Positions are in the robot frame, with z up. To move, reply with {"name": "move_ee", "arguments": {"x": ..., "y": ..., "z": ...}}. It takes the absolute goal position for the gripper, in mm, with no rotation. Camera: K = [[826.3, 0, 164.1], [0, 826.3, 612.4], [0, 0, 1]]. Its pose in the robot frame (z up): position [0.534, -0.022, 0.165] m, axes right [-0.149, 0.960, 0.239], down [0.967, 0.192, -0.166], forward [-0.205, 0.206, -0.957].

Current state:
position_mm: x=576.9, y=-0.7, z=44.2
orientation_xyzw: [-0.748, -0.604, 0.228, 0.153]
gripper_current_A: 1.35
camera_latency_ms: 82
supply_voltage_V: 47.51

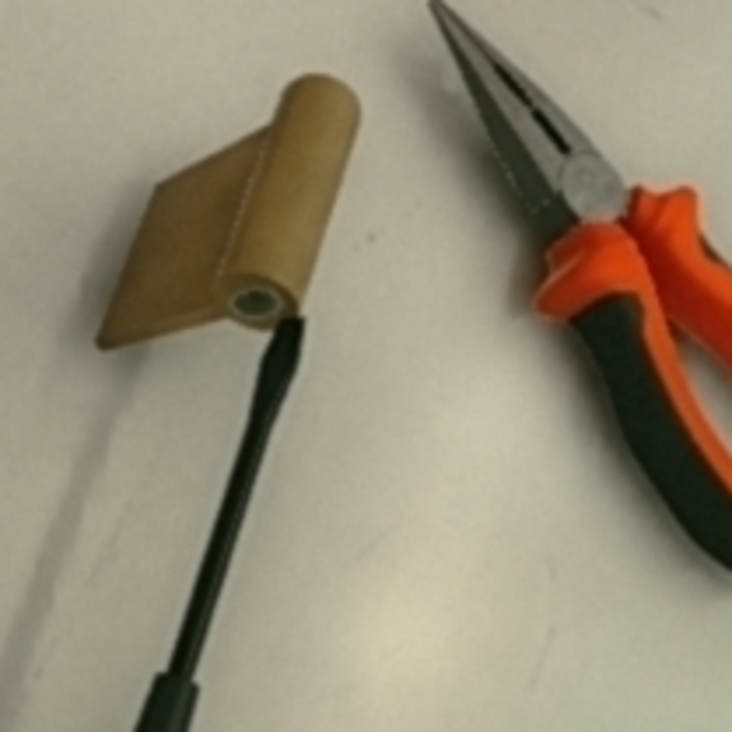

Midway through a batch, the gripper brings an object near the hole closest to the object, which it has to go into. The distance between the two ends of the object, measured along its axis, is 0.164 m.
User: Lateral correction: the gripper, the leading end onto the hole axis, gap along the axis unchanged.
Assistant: {"name": "move_ee", "arguments": {"x": 575.8, "y": -7.3, "z": 41.2}}
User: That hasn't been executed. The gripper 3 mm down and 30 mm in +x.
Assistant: {"name": "move_ee", "arguments": {"x": 606.9, "y": -0.7, "z": 41.2}}
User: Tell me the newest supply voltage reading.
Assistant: 47.51 V
